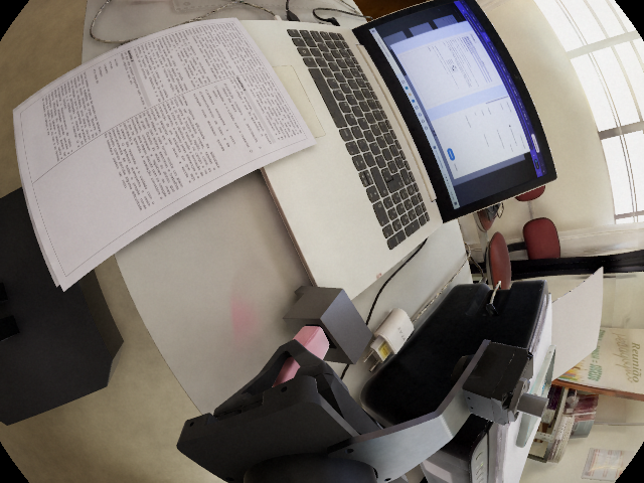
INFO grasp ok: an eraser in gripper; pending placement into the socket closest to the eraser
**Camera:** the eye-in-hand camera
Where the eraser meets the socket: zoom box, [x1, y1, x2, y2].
[260, 290, 370, 400]
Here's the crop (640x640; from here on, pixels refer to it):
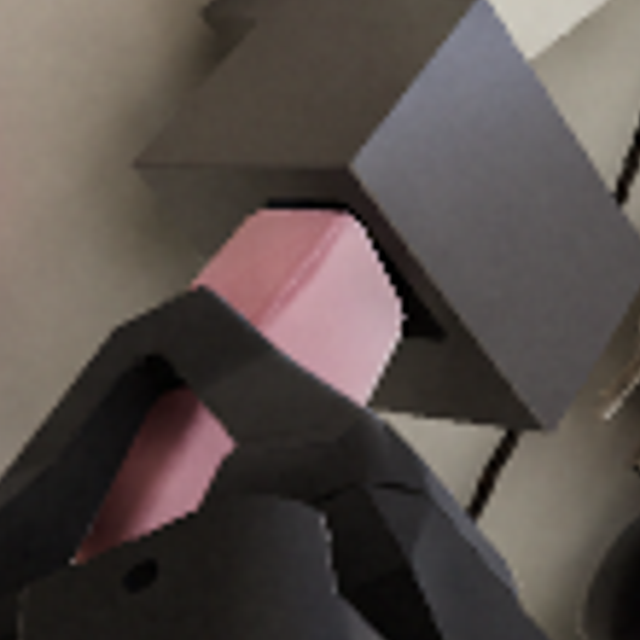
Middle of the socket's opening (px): (355, 271)
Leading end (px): (336, 255)
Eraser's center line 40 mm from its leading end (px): (191, 482)
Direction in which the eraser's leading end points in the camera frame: [0.43, -0.47, 0.77]
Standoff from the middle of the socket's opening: 0.0037 m
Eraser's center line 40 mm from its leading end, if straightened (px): (161, 478)
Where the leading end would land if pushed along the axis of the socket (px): (351, 236)
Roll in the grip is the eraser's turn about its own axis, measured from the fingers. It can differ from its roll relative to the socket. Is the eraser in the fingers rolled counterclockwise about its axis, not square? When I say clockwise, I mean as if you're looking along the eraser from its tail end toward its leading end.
No
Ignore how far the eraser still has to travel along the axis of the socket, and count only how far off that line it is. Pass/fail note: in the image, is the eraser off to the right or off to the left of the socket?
Off to the left
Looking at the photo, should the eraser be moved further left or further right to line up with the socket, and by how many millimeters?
Further right, 3.5 mm
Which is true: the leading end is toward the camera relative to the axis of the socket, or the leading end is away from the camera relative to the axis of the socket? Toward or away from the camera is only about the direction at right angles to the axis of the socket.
Toward
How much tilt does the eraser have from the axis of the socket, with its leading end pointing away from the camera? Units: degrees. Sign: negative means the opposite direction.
+7
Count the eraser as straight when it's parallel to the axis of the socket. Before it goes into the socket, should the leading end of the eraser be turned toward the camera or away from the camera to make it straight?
toward
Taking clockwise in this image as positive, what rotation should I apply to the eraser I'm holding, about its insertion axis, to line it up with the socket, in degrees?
-10°
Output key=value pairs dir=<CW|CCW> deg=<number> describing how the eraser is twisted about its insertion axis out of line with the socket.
dir=CW deg=10
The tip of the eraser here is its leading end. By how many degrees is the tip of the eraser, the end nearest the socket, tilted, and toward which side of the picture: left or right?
4° to the left
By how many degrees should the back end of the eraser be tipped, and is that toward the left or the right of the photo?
4°, toward the left.
